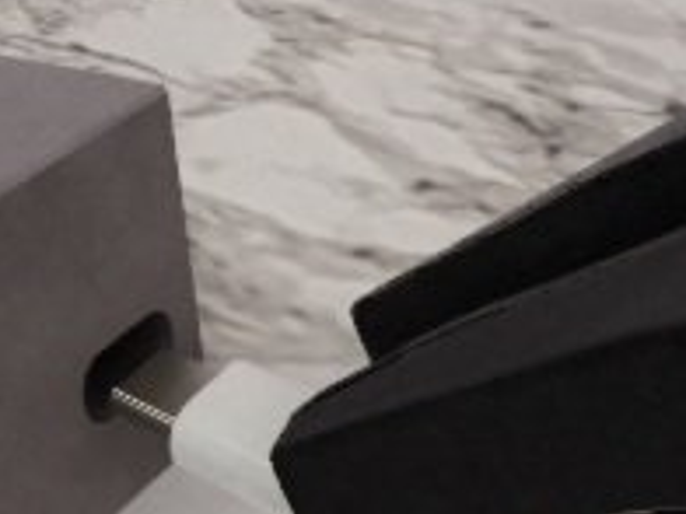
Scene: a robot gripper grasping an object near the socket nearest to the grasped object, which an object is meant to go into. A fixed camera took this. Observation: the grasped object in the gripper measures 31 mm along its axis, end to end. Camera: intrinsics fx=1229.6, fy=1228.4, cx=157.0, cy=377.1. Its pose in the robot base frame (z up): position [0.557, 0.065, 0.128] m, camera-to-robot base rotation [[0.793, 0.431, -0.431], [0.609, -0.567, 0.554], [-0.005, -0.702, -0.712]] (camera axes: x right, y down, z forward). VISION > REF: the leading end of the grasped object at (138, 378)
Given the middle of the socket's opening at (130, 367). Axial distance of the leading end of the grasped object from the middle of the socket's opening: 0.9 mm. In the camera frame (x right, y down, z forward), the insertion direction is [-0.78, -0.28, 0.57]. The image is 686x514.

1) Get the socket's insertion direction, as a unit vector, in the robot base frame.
[-0.98, 0.00, -0.20]
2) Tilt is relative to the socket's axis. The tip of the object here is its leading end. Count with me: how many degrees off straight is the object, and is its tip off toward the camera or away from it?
5 degrees, toward the camera.
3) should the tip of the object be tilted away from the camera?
yes
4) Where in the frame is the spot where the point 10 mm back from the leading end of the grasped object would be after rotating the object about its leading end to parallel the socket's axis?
(235, 413)
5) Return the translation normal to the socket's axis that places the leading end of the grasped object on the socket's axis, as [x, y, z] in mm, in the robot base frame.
[-0.1, 0.2, 0.7]
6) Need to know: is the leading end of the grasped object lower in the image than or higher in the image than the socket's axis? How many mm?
0.7 mm lower
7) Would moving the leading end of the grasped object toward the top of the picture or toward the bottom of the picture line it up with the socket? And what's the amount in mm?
0.7 mm up
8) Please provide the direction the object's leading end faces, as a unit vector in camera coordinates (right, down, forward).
[-0.79, -0.36, 0.49]
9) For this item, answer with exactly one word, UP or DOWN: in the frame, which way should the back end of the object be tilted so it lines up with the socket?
UP
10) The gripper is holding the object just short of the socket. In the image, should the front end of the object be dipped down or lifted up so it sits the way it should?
down
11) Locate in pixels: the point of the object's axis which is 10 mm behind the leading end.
(236, 423)
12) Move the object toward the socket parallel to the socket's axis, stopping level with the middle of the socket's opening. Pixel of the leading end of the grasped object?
(130, 375)
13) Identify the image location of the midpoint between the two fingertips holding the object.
(355, 455)
